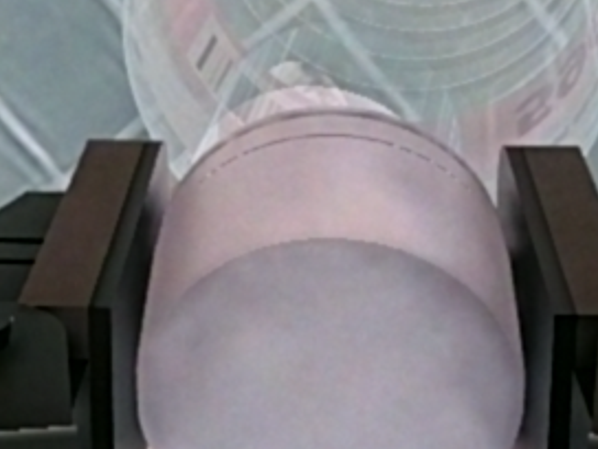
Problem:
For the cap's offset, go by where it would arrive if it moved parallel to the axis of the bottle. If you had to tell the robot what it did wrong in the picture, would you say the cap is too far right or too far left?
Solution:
I'd say it's too far right.

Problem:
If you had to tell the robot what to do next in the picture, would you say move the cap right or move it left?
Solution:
I'd say move it left.

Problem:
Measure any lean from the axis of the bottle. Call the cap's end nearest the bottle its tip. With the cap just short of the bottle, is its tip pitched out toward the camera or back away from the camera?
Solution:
Out toward the camera

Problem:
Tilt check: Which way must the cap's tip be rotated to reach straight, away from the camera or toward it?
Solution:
The tip must be rotated 6° away from the camera.

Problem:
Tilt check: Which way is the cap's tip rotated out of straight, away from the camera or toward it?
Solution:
The tip is rotated 6° toward the camera.

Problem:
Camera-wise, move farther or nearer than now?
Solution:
Farther

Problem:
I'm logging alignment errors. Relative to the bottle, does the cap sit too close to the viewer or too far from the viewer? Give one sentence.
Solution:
It sits too close to the viewer.

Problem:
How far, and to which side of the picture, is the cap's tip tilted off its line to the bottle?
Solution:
8° to the left

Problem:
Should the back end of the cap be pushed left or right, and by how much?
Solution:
Left, 8°

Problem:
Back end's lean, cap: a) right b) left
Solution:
a
